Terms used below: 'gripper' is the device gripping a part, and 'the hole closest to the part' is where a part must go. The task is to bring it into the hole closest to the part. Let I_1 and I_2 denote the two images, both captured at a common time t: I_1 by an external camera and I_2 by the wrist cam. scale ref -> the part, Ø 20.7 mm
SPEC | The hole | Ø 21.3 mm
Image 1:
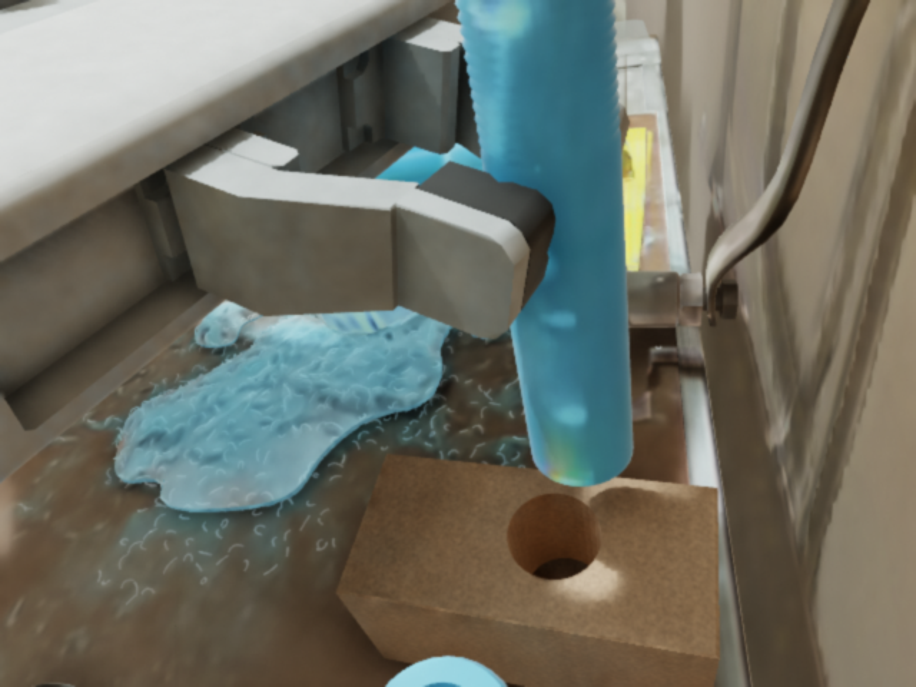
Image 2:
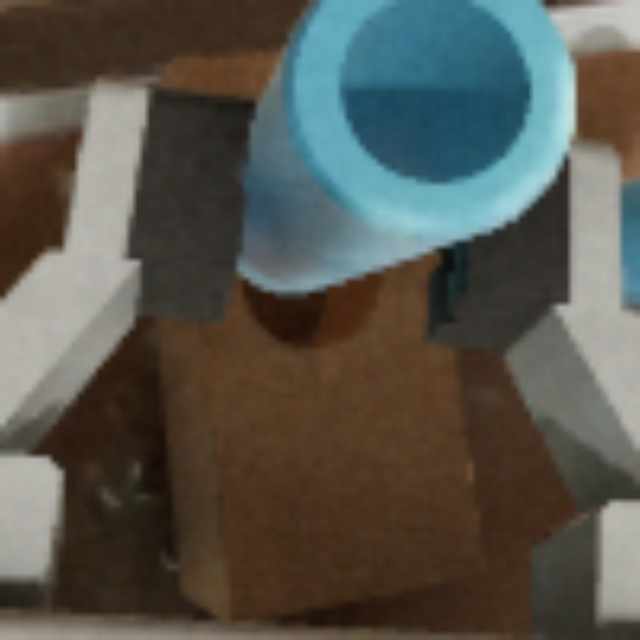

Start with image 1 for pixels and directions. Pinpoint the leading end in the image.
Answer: (581, 449)
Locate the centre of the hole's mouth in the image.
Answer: (553, 534)
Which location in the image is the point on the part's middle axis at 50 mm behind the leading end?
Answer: (559, 238)
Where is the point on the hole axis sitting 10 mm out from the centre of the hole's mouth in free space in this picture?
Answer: (549, 512)
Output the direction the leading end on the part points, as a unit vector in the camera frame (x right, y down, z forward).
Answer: [0.18, 0.78, 0.60]
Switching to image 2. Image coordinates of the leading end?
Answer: (293, 215)
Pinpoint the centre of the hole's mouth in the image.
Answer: (313, 276)
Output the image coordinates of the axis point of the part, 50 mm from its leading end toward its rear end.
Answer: (343, 171)
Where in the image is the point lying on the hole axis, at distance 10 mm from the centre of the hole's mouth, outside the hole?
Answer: (330, 270)
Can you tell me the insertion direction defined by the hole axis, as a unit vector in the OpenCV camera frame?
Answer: [-0.36, 0.22, 0.91]
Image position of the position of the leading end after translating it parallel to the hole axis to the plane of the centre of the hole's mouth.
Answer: (255, 236)
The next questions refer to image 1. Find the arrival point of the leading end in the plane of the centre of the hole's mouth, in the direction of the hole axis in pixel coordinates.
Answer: (588, 507)
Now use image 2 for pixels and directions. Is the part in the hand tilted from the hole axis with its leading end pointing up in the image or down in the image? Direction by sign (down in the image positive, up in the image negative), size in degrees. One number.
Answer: -3
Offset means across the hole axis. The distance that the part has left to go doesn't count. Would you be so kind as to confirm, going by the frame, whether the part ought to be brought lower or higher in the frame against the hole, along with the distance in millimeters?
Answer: Lower, 5.6 mm
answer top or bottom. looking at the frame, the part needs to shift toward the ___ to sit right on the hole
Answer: bottom
